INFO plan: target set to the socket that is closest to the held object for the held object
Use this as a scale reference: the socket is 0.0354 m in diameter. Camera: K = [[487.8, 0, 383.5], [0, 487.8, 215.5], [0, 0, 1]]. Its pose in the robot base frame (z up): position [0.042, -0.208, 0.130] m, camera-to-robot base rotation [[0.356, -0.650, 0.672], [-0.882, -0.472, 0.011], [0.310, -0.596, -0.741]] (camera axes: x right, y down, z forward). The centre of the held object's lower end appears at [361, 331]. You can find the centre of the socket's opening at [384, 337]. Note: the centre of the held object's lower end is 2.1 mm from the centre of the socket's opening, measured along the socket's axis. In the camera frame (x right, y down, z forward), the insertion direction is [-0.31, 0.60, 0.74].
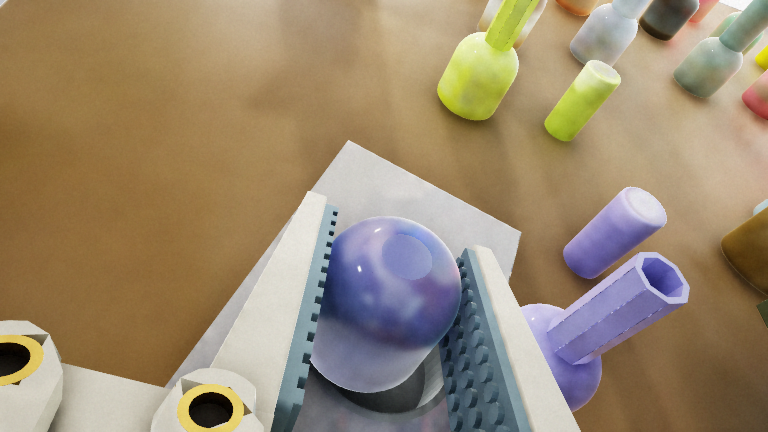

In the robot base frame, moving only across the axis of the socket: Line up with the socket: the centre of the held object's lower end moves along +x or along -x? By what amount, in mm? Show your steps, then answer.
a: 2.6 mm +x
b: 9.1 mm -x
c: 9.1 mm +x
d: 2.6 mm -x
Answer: Move right ≈ 6.3 mm, along [0.37, -0.93, 0.00]
Move toward the bottom of the picture ≈ -0.3 mm, along [-0.93, -0.37, 0.00]
x: 6.3 × 0.37 + -0.3 × -0.93 = 2.6 mm
=> a
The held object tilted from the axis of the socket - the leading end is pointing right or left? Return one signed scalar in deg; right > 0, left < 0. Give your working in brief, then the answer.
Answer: Leading end at [361, 331]
30 mm back along its center line: [403, 263]
If it were straight, that would be at [405, 264]
The difference has a component of 2.0 px left
At about 5.05 px/mm, that's 2.0 / 5.05 = 0.4 mm
Its back end leans asin(0.4 / 30) = 1° that way, so its leading end points right
=> 1
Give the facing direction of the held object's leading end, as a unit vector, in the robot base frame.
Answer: [-0.01, -0.02, -1.00]
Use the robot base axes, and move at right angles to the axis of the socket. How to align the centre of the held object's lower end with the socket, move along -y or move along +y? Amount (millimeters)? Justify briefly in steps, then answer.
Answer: Move right ≈ 6.3 mm, along [0.37, -0.93, 0.00]
Move toward the bottom of the picture ≈ -0.3 mm, along [-0.93, -0.37, 0.00]
y: 6.3 × -0.93 + -0.3 × -0.37 = -5.7 mm
=> 5.7 mm -y
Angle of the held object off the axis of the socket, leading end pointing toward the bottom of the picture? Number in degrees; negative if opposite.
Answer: 1
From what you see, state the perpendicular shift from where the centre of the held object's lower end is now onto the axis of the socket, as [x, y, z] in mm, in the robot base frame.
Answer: [2.7, -5.7, 0.0]
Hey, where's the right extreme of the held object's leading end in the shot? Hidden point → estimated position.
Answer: [420, 339]
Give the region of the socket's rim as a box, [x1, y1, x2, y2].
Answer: [311, 274, 451, 413]
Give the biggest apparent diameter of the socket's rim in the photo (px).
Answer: 149
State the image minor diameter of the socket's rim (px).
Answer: 129
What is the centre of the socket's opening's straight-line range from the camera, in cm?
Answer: 12.1 cm
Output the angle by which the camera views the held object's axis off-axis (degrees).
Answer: 30
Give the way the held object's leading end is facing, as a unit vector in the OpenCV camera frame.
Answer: [-0.30, 0.61, 0.74]
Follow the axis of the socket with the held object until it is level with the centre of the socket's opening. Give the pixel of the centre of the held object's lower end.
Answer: [359, 335]
